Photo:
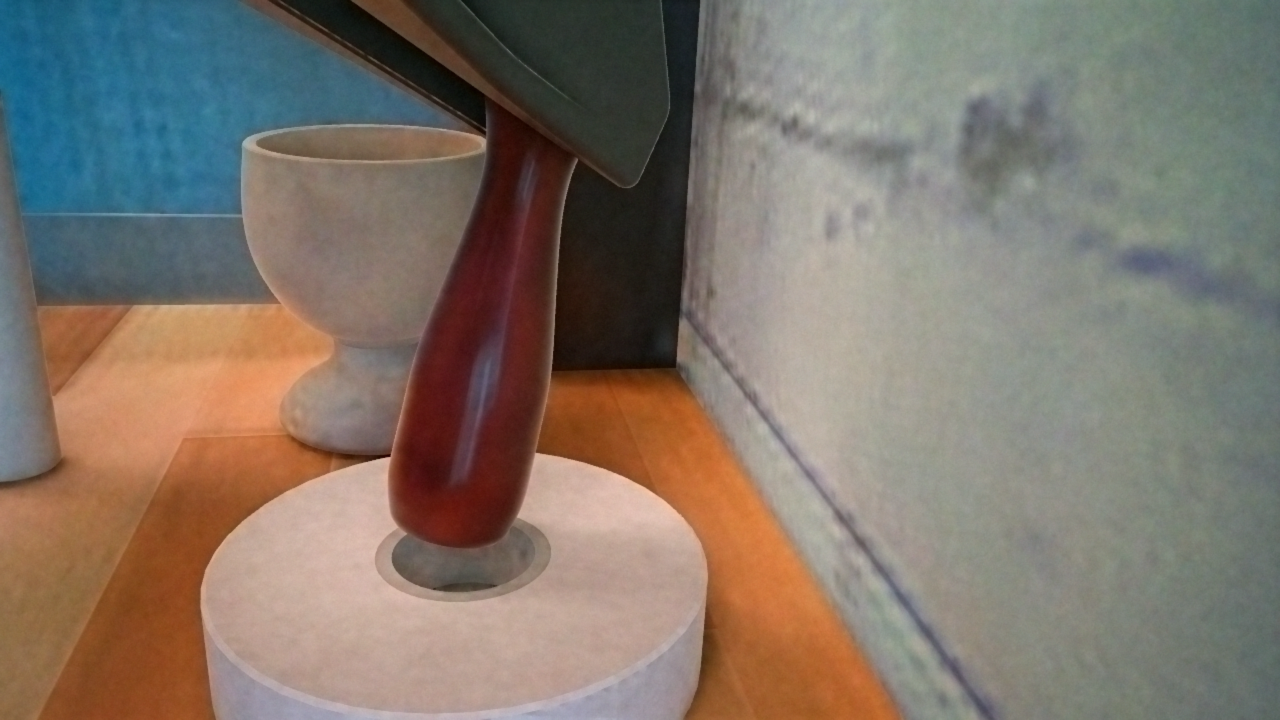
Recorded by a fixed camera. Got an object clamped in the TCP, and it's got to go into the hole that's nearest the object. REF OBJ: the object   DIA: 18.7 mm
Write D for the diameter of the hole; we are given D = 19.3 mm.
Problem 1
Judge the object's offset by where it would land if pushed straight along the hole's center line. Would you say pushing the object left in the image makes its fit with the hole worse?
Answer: Yes
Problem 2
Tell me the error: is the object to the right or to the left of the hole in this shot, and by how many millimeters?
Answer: To the left, 2 millimeters
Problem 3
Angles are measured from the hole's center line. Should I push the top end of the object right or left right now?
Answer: Left
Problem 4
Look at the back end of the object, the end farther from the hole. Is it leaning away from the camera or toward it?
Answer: Away
